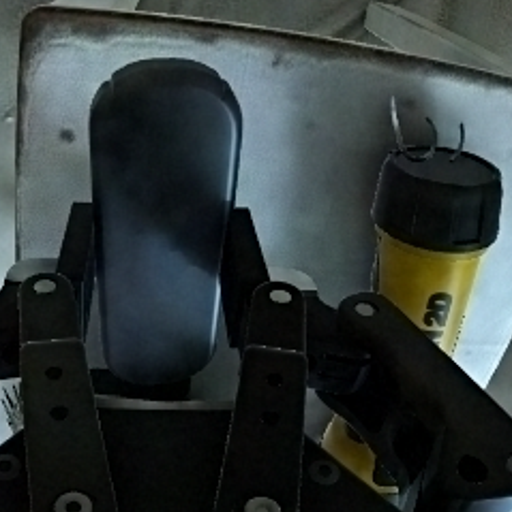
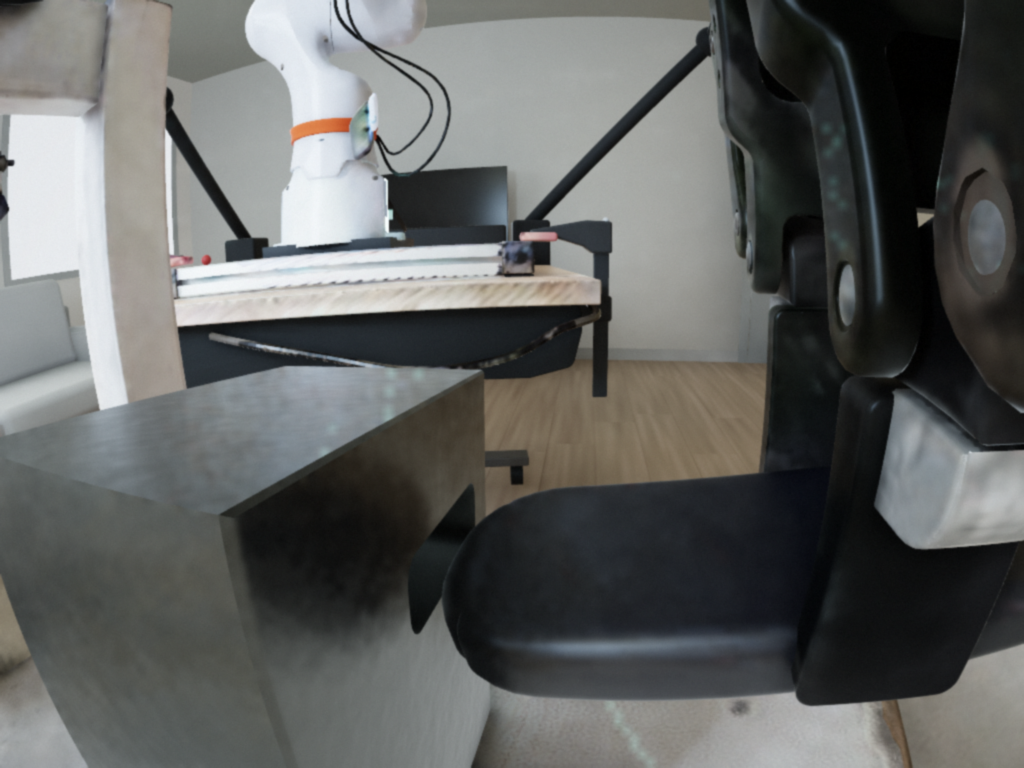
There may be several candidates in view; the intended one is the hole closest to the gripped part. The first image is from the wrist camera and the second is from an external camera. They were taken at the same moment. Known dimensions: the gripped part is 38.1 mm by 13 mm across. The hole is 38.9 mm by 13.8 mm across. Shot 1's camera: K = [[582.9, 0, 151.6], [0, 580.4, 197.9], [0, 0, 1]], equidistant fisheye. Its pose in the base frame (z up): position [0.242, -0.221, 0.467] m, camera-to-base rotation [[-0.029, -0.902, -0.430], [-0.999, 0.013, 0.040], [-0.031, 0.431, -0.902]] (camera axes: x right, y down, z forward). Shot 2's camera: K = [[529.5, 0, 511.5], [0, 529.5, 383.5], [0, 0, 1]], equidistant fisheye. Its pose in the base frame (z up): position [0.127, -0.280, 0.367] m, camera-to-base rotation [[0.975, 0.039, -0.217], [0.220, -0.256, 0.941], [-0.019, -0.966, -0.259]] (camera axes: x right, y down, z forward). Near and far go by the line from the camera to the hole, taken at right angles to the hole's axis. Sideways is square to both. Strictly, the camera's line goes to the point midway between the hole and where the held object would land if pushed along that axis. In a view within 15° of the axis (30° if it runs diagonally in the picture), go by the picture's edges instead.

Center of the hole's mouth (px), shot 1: (135, 383)
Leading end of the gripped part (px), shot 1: (158, 373)
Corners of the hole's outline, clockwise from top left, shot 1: (87, 367), (192, 372), (188, 399), (78, 392)
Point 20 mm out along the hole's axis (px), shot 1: (130, 340)
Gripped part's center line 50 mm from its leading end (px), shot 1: (161, 266)
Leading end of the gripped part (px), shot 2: (458, 579)
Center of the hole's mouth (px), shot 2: (448, 549)
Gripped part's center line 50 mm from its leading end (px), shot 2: (783, 570)
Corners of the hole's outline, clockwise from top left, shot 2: (474, 477), (475, 538), (413, 644), (405, 565)
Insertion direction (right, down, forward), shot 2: [-0.98, -0.03, 0.18]
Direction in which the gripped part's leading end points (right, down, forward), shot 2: [-0.95, 0.09, 0.30]
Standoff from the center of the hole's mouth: 4.1 mm
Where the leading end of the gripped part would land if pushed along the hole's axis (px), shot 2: (433, 576)
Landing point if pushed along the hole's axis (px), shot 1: (158, 382)

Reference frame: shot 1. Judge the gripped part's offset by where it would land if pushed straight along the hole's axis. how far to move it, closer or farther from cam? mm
farther, 0.8 mm

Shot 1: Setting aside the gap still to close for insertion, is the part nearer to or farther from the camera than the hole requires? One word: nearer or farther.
nearer

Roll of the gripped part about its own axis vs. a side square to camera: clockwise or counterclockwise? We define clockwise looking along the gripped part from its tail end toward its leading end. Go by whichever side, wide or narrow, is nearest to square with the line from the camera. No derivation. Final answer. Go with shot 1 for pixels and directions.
Counterclockwise

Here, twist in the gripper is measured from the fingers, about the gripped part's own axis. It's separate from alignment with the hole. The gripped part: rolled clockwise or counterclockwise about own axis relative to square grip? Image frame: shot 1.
Counterclockwise

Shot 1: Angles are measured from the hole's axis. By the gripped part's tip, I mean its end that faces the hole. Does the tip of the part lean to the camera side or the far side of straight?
It leans to the far side, by 9°.

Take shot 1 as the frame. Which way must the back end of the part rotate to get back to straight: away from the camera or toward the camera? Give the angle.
Away from the camera, 9°

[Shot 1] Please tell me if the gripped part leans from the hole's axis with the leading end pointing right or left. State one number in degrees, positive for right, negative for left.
-4

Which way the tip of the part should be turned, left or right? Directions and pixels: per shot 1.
It should be turned to the right.

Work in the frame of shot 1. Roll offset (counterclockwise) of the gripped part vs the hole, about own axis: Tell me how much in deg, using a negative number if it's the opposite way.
14

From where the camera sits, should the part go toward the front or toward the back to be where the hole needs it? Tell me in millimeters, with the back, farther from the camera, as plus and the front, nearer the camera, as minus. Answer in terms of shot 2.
+6.6 mm

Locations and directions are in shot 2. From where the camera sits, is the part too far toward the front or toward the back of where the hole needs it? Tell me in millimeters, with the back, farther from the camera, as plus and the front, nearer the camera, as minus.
-6.6 mm

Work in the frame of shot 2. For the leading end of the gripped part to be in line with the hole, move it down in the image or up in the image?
Up
